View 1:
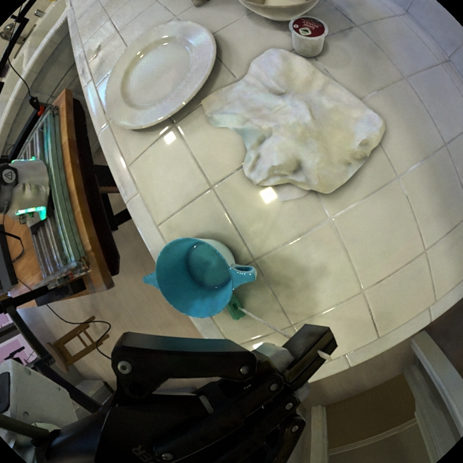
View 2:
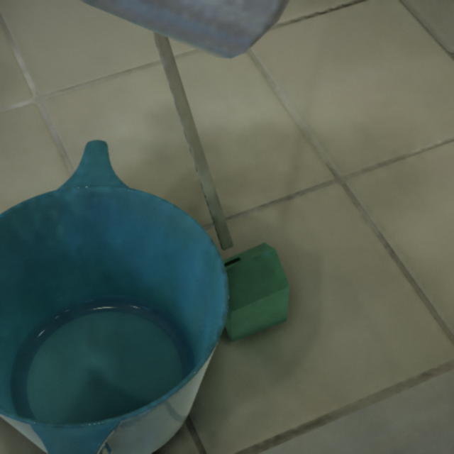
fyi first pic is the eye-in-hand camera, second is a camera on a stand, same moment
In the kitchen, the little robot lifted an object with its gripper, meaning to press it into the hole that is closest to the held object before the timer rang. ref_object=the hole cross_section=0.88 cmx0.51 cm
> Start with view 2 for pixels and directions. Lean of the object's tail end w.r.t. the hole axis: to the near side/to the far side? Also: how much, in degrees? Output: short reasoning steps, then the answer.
If it were straight, the object would be seen about 76° from end-on
It's seen about 68° from end-on
Its tail end leans 76 - 68 = 8° to the near side, so its leading end points to the far side
Answer: 8° to the near side
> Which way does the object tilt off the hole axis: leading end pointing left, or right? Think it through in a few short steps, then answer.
Leading end at [228, 248]
50 mm back along its center line: [191, 128]
If it were straight, that would be at [181, 129]
The difference has a component of 8.6 px right
At about 2.66 px/mm, that's 8.6 / 2.66 = 3.2 mm
Its tail end leans asin(3.2 / 50) = 4° that way, so its leading end points left
Answer: Left
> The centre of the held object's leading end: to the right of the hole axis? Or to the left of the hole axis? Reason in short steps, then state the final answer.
Leading end at [228, 248], hole at [230, 262]
Gap along the axis ≈ 5.4 mm
Pushed straight in, it lands at [233, 260]
Its miss has a component of 3.1 px right
Scale that way ≈ 2.55 px/mm
Offset = 3.1 / 2.55 = 1.2 mm
Answer: Right
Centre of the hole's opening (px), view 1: [235, 306]
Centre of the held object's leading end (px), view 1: [238, 307]
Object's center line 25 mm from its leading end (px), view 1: [243, 310]
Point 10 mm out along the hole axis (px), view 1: [238, 306]
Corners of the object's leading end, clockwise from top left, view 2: [222, 250], [232, 245], [234, 246], [223, 251]
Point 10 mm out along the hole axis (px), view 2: [221, 239]
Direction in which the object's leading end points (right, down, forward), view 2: [0.28, 0.90, 0.34]
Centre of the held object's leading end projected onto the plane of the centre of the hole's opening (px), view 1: [236, 306]
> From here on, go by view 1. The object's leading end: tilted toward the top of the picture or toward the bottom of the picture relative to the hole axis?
Up
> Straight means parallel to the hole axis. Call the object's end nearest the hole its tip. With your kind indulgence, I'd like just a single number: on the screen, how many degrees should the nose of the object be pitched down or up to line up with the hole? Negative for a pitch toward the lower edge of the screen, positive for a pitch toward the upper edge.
-7°
